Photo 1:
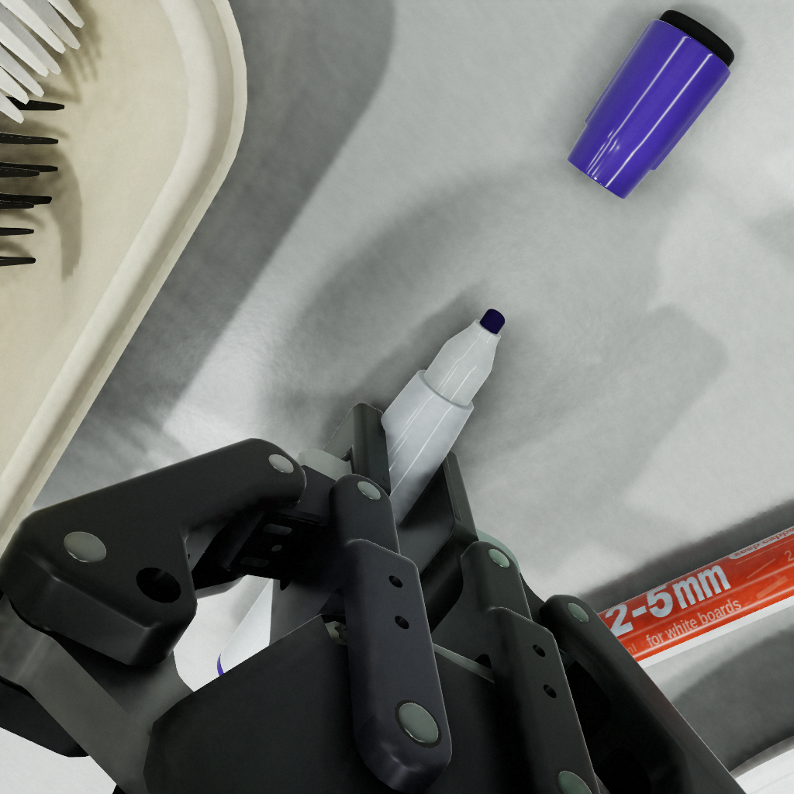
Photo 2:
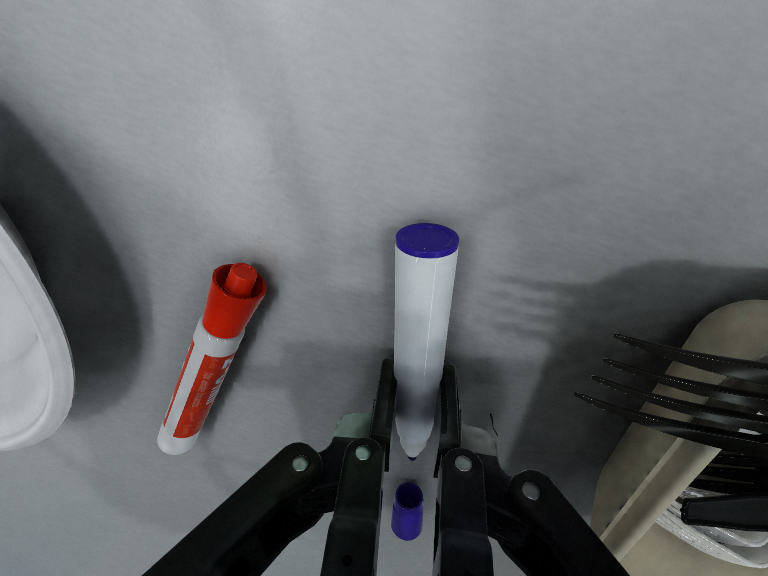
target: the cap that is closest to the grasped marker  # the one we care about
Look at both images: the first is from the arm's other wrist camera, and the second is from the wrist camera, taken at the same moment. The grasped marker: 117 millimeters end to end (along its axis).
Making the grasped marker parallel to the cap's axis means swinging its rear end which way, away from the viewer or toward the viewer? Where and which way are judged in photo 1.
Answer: Away
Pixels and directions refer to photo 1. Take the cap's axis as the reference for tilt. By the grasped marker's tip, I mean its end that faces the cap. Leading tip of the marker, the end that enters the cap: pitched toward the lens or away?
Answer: Away
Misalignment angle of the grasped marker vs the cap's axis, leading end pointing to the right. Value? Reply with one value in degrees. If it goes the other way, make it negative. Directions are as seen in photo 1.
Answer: -1
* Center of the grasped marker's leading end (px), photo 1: x=499, y=311
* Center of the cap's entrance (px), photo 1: x=595, y=179
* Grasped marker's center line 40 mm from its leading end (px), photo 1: x=402, y=452
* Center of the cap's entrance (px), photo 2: x=409, y=495
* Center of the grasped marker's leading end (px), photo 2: x=412, y=458
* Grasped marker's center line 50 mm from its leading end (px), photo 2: x=417, y=388
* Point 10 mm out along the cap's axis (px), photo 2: x=410, y=485
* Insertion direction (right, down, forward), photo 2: [-0.01, 0.84, 0.55]
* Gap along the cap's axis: 33 mm
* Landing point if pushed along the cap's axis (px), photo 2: x=409, y=495
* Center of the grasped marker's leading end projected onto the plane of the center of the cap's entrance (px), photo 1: x=594, y=179
